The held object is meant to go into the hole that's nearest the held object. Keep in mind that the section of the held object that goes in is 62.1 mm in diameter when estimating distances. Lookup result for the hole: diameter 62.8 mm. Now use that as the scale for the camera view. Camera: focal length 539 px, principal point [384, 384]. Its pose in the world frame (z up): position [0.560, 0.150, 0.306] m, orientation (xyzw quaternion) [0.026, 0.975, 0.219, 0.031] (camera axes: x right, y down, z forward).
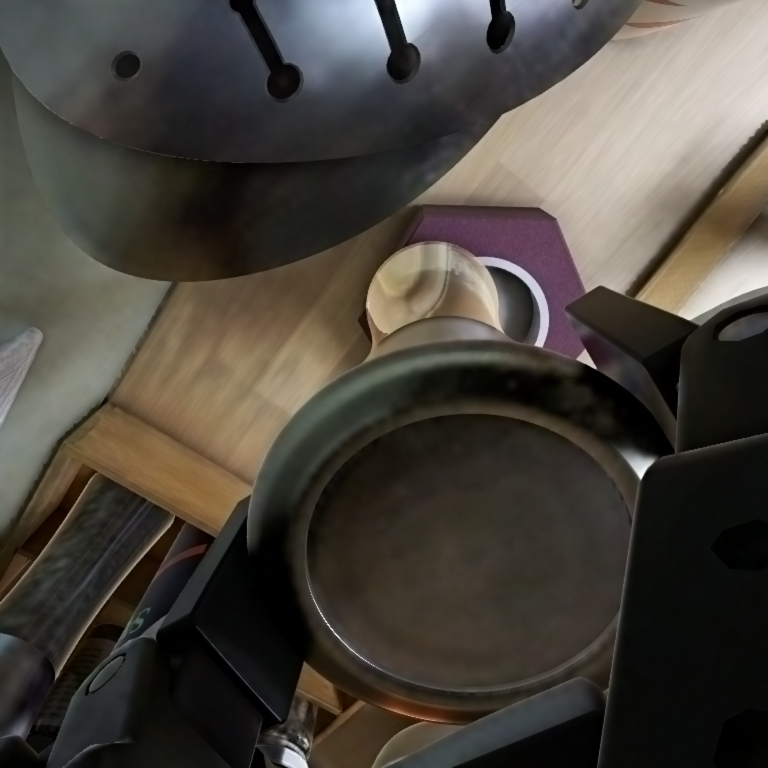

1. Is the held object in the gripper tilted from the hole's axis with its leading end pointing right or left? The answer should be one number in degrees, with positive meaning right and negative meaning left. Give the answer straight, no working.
-1

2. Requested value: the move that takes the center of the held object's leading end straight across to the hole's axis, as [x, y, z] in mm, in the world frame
[-24.3, 16.9, 0.0]

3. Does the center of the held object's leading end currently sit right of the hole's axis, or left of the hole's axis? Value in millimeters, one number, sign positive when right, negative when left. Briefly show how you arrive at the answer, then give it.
Leading end at [431, 308], hole at [478, 325]
Gap along the axis ≈ 20.1 mm
Pushed straight in, it lands at [430, 296]
Its miss has a component of 40.5 px left
Scale that way ≈ 1.98 px/mm
Offset = 40.5 / 1.98 = 20.5 mm
Answer: -20.5

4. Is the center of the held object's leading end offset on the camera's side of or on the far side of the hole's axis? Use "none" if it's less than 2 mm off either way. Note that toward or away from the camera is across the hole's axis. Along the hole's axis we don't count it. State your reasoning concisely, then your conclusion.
Leading end at [431, 308], hole at [478, 325]
Gap along the axis ≈ 20.1 mm
Pushed straight in, it lands at [430, 296]
Its miss has a component of 39.9 px towards the camera
Scale that way ≈ 1.87 px/mm
Offset = 39.9 / 1.87 = 21.3 mm
Answer: camera's side

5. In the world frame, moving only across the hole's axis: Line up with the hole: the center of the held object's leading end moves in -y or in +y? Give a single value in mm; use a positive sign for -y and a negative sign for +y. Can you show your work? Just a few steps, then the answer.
Move right ≈ 20.4 mm, along [-0.98, -0.20, 0.00]
Move away from the camera ≈ 21.4 mm, along [-0.20, 0.98, 0.00]
y: 20.4 × -0.2 + 21.4 × 0.98 = 16.9 mm
Answer: -16.9

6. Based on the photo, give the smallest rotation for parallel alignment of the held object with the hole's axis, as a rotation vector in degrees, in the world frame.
[-6, 0, 0]

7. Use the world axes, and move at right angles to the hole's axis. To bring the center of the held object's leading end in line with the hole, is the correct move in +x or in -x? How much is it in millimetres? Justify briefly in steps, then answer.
Move right ≈ 20.4 mm, along [-0.98, -0.20, 0.00]
Move away from the camera ≈ 21.4 mm, along [-0.20, 0.98, 0.00]
x: 20.4 × -0.98 + 21.4 × -0.2 = -24.3 mm
Answer: -x, 24.3 mm

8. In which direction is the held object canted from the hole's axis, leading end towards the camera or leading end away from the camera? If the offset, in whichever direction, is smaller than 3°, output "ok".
away

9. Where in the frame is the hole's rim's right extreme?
[540, 311]

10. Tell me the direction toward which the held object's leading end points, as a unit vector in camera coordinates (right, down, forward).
[0.06, -0.33, 0.94]

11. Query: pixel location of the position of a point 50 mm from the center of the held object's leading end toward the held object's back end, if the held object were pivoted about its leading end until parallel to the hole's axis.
[435, 347]

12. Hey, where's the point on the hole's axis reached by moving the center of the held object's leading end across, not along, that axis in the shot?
[483, 339]
